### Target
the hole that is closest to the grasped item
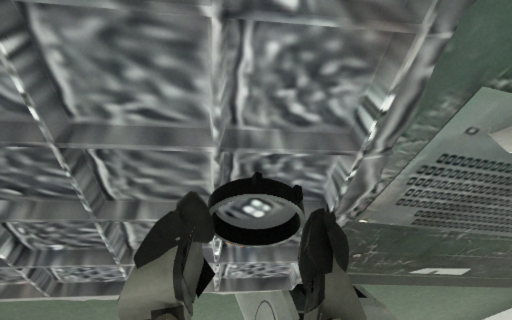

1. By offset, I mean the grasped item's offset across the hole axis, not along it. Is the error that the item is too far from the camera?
No

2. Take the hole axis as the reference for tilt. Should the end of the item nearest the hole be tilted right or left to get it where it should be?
left

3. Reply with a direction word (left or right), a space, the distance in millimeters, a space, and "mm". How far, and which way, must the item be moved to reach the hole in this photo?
right 14 mm

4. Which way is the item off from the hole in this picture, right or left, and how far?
Left, 14 mm

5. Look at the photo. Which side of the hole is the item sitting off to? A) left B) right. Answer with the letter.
A
